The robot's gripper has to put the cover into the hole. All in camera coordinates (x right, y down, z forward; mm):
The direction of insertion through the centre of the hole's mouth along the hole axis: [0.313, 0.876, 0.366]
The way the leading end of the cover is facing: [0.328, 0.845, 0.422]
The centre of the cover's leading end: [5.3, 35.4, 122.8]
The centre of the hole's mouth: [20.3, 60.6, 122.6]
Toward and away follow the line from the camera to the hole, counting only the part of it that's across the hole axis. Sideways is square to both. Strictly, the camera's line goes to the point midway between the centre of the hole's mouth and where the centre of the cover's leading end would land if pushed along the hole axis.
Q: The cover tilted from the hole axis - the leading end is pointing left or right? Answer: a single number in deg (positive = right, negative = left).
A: +2
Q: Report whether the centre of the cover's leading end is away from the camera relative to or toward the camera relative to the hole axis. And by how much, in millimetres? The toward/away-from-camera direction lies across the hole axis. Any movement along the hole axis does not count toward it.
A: 11 mm away
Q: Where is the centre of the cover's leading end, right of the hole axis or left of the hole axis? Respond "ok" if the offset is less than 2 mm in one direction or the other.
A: left
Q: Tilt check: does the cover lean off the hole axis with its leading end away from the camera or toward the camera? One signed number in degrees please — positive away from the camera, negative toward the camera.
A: +3
